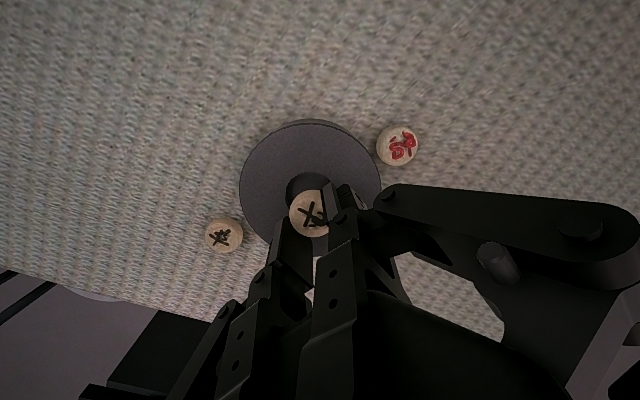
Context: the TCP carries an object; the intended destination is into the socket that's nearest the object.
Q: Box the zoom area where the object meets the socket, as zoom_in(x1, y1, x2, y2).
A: zoom_in(270, 150, 370, 250)
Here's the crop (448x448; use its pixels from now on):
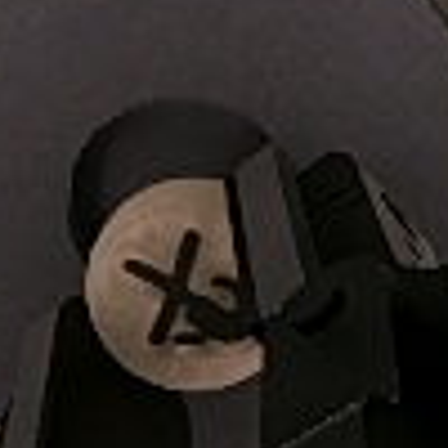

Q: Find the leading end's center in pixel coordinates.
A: (193, 264)

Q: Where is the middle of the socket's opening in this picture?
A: (181, 209)

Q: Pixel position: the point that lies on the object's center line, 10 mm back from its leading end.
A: (195, 303)

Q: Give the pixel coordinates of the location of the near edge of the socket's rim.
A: (186, 97)

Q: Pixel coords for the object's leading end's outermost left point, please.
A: (94, 261)

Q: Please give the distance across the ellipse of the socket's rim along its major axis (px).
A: 231 px

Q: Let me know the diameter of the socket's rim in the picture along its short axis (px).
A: 214 px

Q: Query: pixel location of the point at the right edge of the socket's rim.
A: (296, 214)

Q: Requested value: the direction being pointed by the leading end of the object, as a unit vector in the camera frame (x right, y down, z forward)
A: [-0.05, -0.42, 0.90]

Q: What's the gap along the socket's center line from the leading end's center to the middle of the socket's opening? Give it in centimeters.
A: 1.15 cm

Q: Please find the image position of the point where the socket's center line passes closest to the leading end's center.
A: (179, 243)

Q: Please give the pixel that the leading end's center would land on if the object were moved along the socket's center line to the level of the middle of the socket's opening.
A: (194, 228)

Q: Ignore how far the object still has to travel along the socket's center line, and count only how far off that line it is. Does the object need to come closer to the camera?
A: Yes.

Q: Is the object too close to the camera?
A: No.

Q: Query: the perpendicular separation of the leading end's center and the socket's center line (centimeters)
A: 0.32 cm
